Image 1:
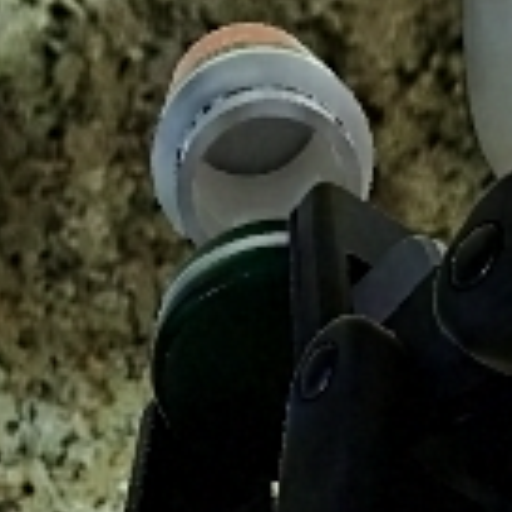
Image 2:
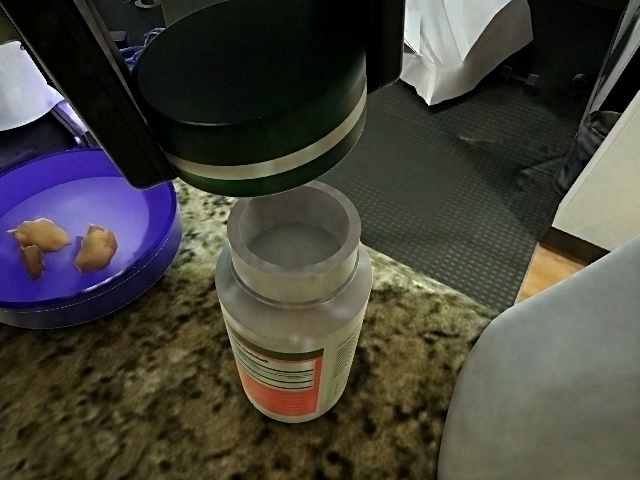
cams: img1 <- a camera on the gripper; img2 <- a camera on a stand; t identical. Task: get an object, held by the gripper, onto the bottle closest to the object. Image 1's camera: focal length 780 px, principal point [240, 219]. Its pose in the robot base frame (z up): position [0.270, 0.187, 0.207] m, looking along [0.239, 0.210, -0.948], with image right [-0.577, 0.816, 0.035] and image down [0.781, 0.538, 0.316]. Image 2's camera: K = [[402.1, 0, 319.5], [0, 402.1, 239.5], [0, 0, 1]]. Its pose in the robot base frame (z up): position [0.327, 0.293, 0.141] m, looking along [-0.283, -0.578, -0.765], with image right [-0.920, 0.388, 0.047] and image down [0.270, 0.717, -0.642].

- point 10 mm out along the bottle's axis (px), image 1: [273, 207]
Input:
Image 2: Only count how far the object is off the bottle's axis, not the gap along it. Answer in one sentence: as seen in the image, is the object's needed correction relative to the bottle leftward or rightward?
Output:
Its needed correction is rightward.
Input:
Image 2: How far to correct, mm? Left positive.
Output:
-6.4 mm
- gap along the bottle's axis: 39.0 mm
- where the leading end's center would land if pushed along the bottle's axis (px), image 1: [268, 242]
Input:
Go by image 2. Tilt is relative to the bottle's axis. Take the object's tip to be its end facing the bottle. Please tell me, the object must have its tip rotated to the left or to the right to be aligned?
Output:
To the left.
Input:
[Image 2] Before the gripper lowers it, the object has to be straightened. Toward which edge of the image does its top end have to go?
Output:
Right
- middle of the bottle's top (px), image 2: [294, 222]
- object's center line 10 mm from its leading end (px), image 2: [249, 72]
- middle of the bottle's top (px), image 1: [270, 192]
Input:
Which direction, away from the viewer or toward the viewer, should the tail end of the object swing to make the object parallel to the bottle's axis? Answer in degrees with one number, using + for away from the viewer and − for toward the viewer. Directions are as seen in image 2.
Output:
6
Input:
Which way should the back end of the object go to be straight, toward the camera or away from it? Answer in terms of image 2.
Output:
Away from the camera, by 6°.
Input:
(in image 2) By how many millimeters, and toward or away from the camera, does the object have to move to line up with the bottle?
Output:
8.4 mm away from the camera.
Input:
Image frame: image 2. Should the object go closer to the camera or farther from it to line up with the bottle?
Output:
Farther
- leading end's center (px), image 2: [263, 118]
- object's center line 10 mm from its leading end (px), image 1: [286, 369]
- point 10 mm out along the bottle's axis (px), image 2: [294, 196]
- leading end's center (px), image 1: [285, 327]
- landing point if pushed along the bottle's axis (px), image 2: [272, 246]
